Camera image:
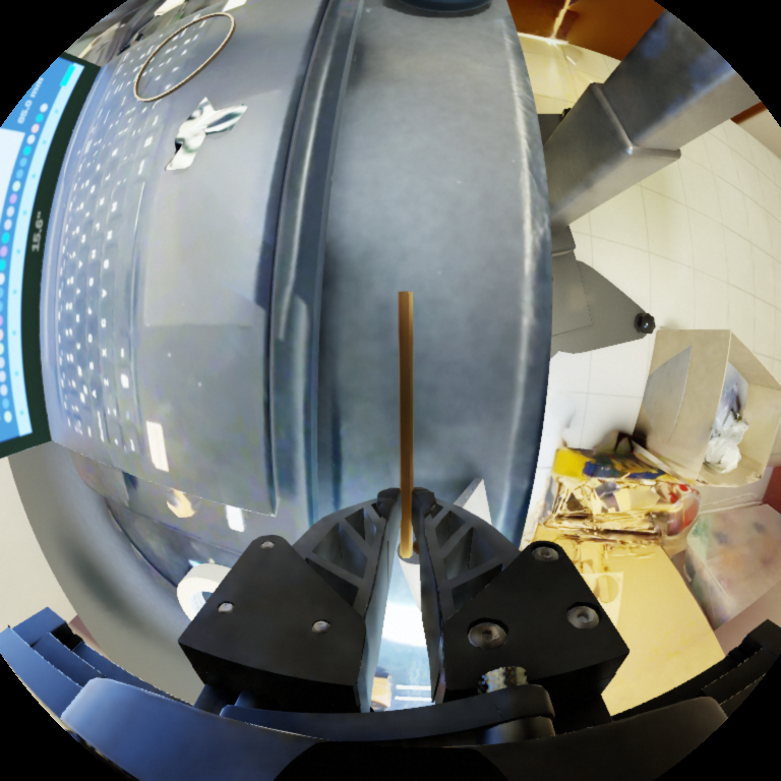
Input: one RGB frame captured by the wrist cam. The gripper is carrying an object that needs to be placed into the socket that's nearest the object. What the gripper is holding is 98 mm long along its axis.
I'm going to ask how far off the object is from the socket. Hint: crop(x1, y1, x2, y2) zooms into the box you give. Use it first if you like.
crop(340, 480, 460, 600)
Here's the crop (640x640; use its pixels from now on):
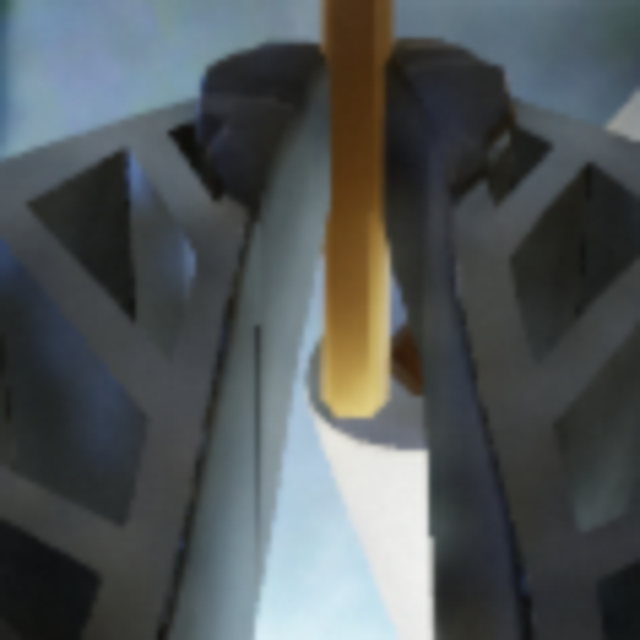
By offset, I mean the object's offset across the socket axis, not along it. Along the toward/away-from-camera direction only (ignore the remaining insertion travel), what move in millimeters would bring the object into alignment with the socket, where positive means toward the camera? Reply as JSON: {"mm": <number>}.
{"mm": -6.2}
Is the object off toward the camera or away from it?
toward
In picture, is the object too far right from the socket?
No
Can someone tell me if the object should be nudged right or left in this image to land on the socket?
It should be nudged right.
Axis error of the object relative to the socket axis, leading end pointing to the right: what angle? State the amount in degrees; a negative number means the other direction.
-15
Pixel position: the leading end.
(355, 399)
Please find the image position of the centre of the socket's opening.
(456, 345)
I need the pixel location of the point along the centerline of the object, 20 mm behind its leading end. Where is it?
(356, 184)
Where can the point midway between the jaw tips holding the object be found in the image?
(357, 145)
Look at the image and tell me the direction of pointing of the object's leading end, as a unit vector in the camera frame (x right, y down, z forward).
[0.02, 0.98, 0.20]
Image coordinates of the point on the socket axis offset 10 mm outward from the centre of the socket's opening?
(426, 248)
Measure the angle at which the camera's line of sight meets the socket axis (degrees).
52°
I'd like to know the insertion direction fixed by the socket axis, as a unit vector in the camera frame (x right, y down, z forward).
[0.28, 0.95, 0.17]
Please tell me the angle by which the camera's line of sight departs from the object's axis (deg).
50°
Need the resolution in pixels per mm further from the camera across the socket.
7.5
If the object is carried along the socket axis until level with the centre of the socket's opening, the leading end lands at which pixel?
(364, 425)
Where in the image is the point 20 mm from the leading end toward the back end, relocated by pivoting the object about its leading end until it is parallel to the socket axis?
(281, 190)
